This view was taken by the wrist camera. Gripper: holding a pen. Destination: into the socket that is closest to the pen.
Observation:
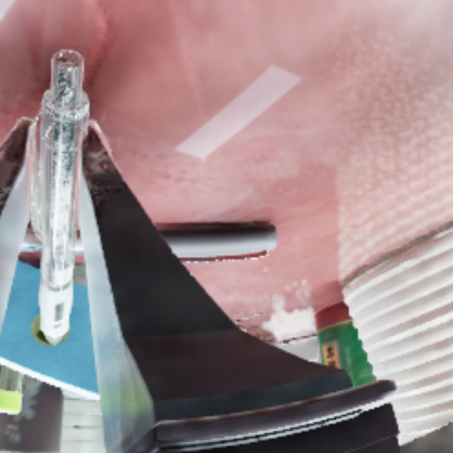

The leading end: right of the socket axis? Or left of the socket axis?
Right

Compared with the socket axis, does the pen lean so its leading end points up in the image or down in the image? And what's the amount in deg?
13 deg down

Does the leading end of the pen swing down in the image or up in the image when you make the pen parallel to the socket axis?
Up

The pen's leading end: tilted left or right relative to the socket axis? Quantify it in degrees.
1 deg right

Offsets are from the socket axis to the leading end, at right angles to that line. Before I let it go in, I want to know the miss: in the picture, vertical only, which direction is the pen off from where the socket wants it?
Down
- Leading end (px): (53, 341)
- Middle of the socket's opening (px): (50, 328)
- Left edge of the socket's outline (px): (34, 327)
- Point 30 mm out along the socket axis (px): (51, 315)
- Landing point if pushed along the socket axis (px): (53, 343)
